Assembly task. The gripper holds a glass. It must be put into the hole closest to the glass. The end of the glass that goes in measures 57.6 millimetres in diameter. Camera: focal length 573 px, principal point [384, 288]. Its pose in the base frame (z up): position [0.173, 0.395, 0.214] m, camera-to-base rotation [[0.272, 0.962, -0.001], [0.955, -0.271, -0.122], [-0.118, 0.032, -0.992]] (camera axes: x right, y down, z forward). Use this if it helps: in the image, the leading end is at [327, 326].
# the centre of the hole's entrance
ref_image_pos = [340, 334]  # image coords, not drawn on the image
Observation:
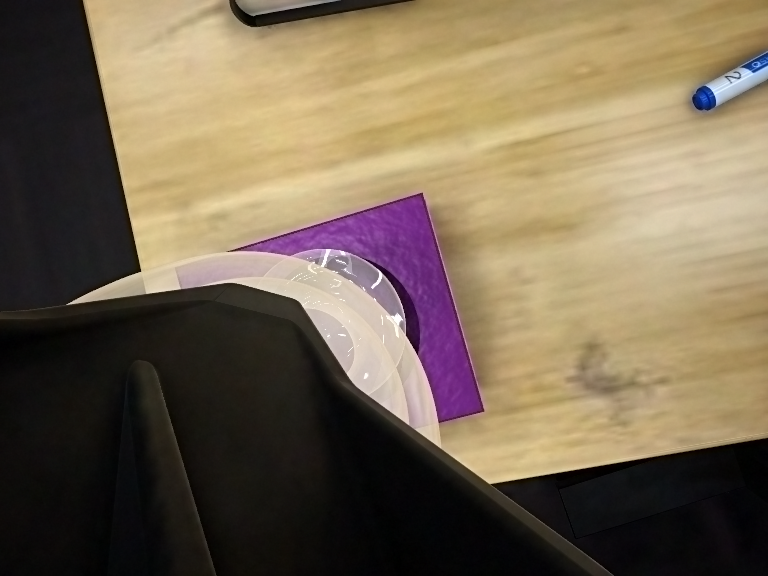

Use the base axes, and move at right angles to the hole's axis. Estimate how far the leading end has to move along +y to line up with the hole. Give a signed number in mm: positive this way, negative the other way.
1.9
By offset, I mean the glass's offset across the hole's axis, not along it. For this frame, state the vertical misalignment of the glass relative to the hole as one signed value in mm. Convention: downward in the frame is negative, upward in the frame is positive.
+3.8 mm
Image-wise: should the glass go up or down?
Down
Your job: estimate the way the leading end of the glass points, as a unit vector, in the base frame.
[-0.20, 0.05, -0.98]
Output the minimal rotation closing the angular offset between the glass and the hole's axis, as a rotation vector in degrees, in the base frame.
[-3, -11, 0]
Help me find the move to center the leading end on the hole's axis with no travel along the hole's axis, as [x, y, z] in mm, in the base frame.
[4.5, 1.9, 0.0]
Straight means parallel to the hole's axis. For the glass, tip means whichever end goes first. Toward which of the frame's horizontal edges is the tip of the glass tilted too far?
Toward the top edge
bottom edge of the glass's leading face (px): [330, 399]
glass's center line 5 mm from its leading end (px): [324, 330]
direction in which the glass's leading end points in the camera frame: [0.11, -0.23, 0.97]
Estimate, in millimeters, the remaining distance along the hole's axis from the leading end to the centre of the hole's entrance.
Can't tell exactly when looking along the axis: roughly 0 to 21 mm. A side view would help.
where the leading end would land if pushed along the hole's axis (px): [332, 324]
